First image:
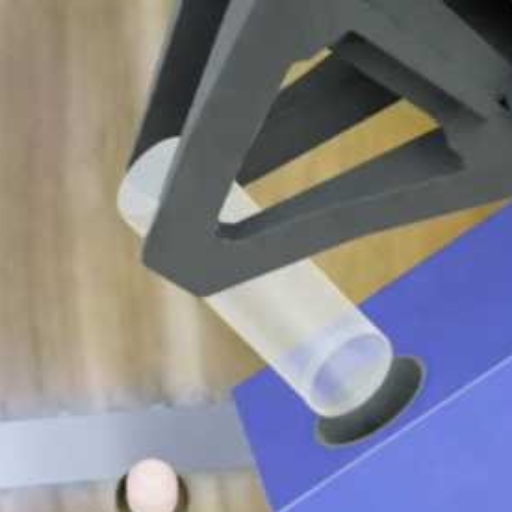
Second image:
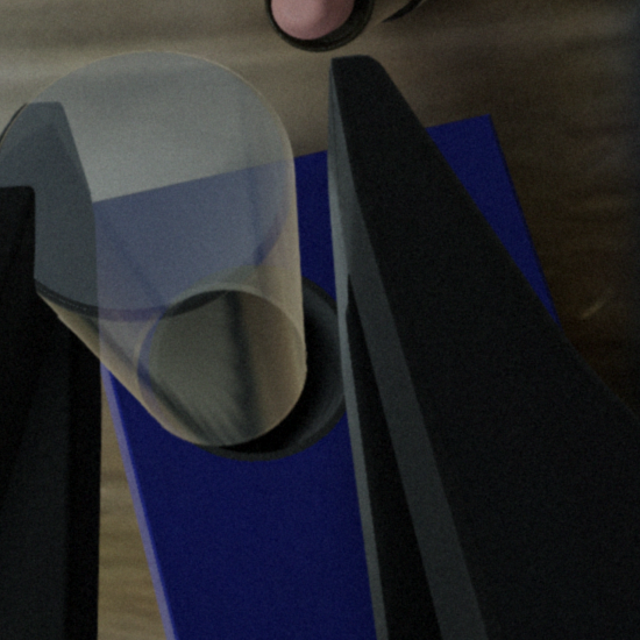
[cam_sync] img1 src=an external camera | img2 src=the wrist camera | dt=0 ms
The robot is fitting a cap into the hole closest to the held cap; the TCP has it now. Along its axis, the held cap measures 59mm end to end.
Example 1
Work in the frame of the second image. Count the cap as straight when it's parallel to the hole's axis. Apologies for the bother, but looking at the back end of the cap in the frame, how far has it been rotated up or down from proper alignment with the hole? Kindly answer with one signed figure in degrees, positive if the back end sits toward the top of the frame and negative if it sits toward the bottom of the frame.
+3°

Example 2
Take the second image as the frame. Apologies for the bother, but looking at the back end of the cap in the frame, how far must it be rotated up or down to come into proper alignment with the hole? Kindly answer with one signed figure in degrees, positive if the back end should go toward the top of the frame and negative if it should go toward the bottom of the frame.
-3°

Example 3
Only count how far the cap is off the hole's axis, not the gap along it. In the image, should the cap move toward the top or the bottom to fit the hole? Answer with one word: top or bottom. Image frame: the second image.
top

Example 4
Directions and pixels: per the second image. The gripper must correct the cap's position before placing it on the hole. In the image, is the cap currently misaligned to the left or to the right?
To the left

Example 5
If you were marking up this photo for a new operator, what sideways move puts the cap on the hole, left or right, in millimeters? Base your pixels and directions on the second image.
Right, 5.4 mm

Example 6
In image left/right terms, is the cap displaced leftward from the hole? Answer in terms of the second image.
Yes

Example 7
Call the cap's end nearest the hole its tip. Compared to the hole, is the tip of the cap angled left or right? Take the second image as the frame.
Right.

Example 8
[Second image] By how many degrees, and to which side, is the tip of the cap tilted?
10° to the right

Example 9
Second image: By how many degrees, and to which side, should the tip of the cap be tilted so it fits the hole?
10° to the left
